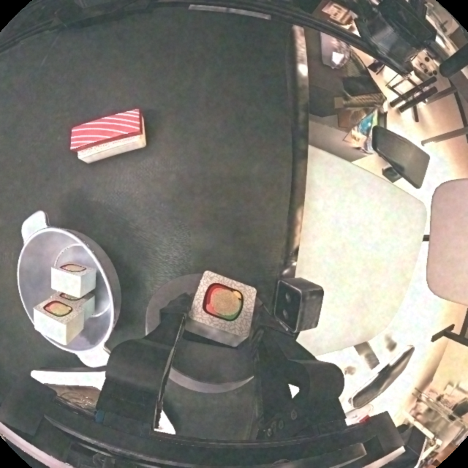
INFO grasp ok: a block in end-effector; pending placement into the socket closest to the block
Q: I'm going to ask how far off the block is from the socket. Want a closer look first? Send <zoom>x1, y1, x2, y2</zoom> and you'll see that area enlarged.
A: <zoom>170, 240, 300, 370</zoom>
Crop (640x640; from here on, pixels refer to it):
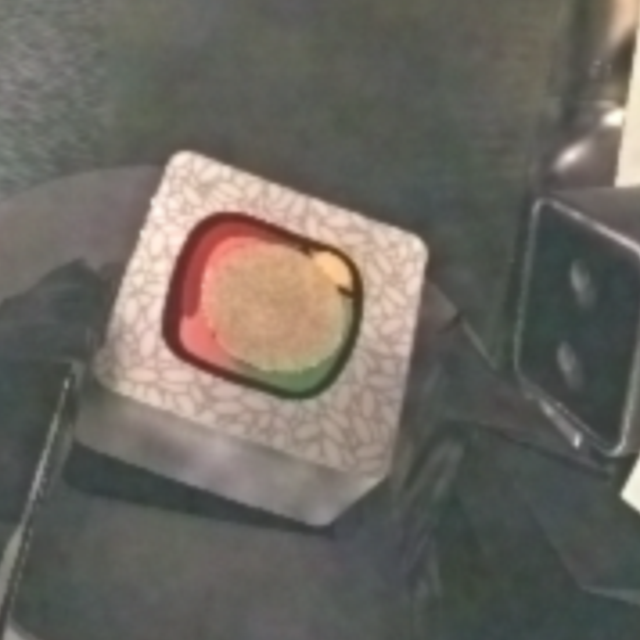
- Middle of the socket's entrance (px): [221, 395]
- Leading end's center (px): [233, 373]
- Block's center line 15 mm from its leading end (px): [261, 328]
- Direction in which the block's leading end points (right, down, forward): [-0.30, 0.70, 0.65]
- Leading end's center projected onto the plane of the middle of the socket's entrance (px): [223, 394]
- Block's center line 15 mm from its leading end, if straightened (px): [262, 309]

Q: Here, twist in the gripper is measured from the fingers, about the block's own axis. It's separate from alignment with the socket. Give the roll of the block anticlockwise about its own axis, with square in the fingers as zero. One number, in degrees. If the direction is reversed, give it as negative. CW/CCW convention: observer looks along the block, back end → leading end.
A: -8.2

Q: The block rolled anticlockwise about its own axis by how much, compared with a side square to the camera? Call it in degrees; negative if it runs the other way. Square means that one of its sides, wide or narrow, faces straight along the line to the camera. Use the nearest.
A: 13.1

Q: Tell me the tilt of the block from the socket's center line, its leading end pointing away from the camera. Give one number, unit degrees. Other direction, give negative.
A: 10.7

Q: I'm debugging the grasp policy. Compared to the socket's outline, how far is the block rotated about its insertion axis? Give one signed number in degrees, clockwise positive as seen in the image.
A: 8.9°

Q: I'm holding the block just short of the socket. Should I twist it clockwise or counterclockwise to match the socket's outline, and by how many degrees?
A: Counterclockwise, 8.9 degrees.
